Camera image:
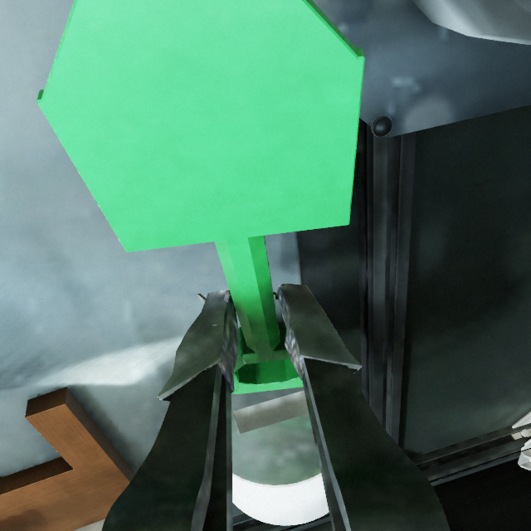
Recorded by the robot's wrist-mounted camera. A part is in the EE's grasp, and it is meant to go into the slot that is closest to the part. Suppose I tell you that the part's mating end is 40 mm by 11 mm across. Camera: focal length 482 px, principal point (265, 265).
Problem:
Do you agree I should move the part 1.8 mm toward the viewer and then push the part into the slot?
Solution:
No. Swing the part's tail end 19° away from the viewer, pivoting on its leading end. Roll it 11° anticlockwise, as seen from its tail end. Then make that move, and slide it straight in.
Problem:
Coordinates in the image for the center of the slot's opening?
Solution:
(279, 409)
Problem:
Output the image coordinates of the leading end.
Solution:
(272, 377)
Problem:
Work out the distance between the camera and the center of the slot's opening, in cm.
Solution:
23.0 cm
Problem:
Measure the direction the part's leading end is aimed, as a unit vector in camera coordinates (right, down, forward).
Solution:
[0.09, 0.53, 0.84]
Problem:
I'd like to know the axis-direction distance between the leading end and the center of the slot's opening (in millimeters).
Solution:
20.9
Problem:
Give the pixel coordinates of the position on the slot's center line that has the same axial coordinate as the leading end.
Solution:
(273, 381)
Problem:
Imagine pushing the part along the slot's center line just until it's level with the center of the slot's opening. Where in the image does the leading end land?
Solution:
(278, 406)
